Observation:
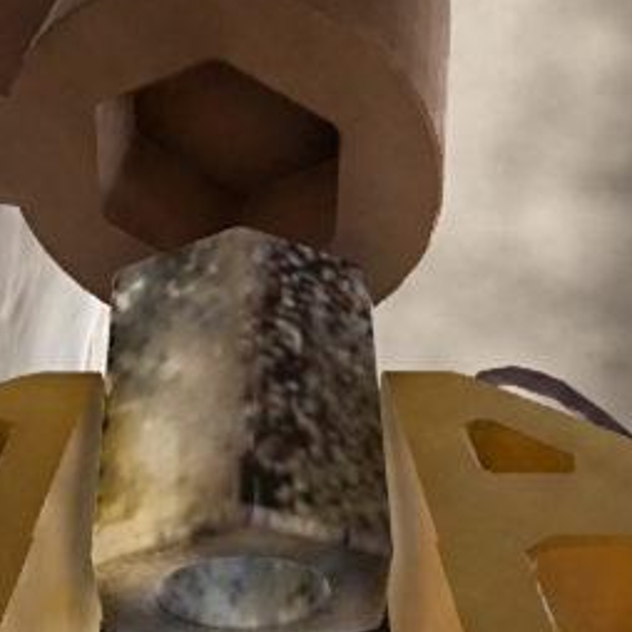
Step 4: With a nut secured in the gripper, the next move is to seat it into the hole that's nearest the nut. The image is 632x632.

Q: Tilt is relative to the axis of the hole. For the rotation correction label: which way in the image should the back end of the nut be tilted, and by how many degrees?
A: Left, 12°
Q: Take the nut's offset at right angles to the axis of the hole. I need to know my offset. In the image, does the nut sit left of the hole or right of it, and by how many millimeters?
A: Right of it, 4.2 mm
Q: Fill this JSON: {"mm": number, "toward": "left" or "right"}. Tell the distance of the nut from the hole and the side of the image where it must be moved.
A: {"mm": 4.2, "toward": "left"}
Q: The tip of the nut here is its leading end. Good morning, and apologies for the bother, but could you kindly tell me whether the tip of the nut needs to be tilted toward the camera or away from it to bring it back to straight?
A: Away
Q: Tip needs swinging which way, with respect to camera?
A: Away from the camera.
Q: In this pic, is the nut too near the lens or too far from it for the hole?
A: Too far
